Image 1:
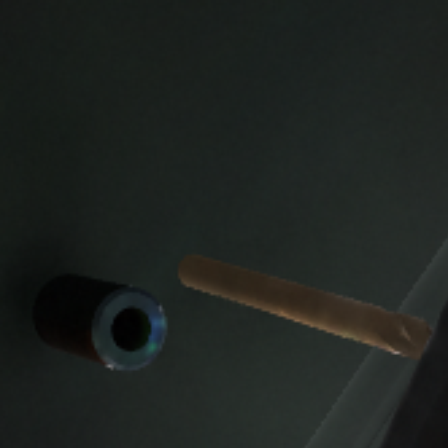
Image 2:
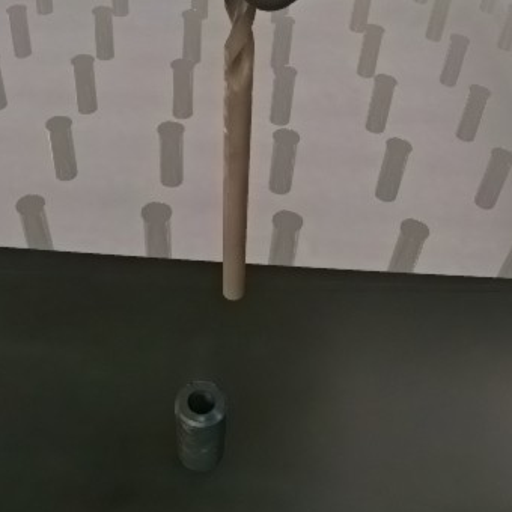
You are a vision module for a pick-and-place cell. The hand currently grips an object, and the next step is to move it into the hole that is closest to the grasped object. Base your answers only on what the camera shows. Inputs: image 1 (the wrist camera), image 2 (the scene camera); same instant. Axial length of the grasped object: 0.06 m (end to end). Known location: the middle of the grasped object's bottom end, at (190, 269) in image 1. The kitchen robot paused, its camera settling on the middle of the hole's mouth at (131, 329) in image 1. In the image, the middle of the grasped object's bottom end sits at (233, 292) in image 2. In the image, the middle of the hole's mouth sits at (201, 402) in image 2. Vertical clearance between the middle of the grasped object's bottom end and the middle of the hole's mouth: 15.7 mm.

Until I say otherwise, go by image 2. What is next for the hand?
Tilt the object's tail end 2° right and 2° farther from the camera, pivoting on its leading end. Shift the object 3 mm left and 5 mm closer to the camera. Then push it straight in.
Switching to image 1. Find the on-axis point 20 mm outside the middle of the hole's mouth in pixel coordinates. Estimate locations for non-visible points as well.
(238, 358)
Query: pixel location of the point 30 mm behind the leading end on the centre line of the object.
(398, 334)
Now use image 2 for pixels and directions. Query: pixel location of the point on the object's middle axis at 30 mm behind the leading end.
(238, 63)
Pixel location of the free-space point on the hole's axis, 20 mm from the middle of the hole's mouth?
(202, 306)
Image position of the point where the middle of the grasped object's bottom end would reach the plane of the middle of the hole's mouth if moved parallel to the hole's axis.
(227, 367)
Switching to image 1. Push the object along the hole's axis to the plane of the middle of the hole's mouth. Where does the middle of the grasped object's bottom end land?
(111, 255)
